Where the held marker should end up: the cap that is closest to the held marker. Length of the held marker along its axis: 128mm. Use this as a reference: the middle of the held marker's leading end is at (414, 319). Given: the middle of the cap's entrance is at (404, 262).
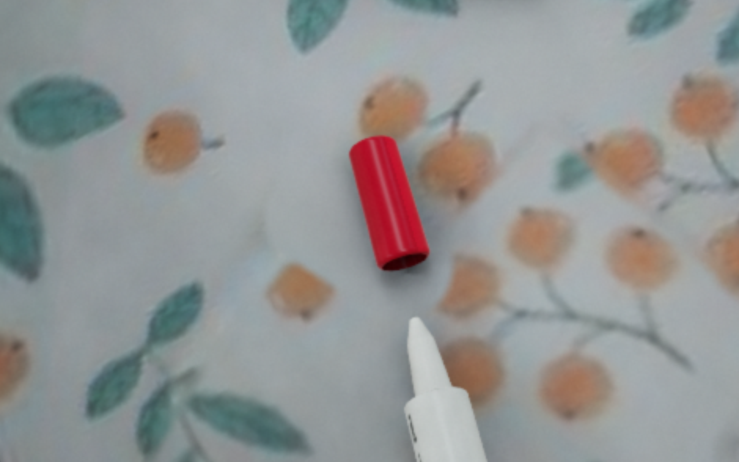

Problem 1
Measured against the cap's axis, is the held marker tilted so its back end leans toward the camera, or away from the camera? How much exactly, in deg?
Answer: toward, 16 deg

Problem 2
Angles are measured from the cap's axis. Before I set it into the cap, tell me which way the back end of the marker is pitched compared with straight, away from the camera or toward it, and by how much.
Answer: Toward the camera by 16°
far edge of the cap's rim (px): (406, 268)
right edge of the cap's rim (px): (427, 256)
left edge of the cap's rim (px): (382, 268)
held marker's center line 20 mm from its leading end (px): (430, 381)
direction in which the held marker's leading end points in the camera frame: [-0.24, -0.87, 0.44]
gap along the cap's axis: 17.9 mm
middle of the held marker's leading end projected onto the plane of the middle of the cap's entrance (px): (398, 261)
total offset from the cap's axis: 3.1 mm
